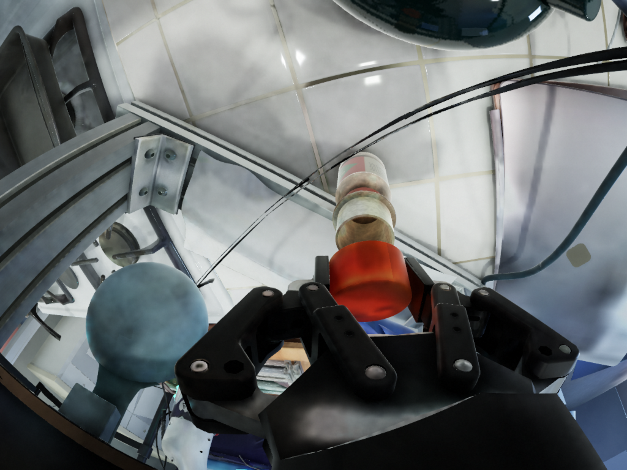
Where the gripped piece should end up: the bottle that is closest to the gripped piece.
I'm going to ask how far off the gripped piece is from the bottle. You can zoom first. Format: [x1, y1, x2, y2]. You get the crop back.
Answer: [280, 180, 440, 340]
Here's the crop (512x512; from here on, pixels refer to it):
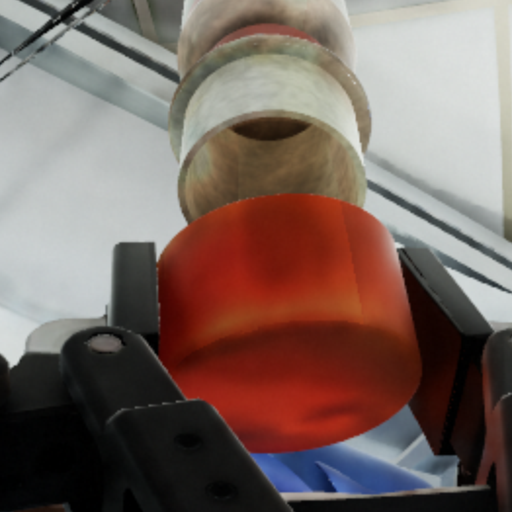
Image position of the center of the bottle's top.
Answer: [272, 192]
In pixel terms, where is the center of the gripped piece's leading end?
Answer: [276, 273]
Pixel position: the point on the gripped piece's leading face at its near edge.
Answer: [276, 192]
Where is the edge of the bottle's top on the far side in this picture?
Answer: [274, 266]
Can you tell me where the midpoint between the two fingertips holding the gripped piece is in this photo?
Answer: [268, 289]
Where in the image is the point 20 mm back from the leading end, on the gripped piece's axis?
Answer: [288, 372]
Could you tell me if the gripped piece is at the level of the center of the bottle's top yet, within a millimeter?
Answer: No
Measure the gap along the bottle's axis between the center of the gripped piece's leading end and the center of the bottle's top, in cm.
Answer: 2.72 cm
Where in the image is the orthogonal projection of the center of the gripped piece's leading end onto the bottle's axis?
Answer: [274, 281]
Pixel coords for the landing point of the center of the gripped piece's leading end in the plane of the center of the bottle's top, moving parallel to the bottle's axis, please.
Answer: [273, 184]
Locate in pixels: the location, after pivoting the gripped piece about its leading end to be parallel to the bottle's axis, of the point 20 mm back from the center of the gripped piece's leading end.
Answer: [277, 355]
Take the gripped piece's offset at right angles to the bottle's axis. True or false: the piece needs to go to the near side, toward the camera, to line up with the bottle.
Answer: False
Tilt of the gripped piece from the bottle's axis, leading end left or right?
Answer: Left
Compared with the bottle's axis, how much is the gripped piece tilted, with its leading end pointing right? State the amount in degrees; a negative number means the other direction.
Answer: -5
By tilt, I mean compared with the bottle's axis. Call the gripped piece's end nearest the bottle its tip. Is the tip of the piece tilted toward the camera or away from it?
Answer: toward
